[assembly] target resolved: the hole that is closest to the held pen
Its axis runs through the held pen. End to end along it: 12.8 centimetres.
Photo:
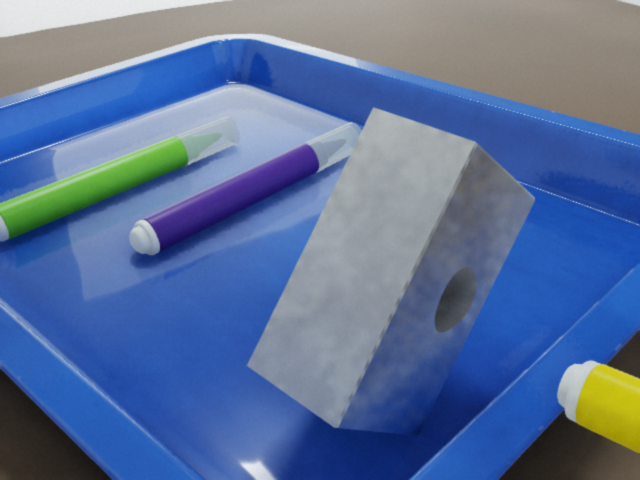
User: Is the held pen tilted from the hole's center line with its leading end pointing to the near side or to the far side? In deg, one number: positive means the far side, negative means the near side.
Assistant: 6
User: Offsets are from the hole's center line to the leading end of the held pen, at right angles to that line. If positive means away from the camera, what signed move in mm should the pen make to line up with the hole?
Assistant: +3 mm
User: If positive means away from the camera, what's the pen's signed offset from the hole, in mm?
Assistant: -3 mm
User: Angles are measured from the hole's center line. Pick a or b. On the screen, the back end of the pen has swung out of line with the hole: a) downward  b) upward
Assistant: b
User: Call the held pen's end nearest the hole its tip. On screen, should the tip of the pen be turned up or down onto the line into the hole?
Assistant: up
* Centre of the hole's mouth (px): (456, 300)
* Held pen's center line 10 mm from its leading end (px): (605, 399)
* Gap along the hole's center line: 38 mm
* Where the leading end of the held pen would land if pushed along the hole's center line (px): (441, 317)
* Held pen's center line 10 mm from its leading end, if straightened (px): (605, 403)
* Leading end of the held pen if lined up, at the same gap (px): (581, 362)
